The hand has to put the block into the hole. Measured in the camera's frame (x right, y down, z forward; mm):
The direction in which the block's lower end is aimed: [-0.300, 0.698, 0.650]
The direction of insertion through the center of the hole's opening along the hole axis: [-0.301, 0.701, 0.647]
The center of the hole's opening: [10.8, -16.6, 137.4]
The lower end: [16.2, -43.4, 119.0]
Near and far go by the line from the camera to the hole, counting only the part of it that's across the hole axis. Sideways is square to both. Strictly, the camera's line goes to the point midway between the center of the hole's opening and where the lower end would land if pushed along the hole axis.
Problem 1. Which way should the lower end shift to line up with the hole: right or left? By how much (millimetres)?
Right, 5.6 mm
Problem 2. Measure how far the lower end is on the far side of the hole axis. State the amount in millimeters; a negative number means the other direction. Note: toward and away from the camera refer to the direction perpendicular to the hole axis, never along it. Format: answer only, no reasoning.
+3.3
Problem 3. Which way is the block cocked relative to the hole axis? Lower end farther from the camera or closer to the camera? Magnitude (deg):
0°
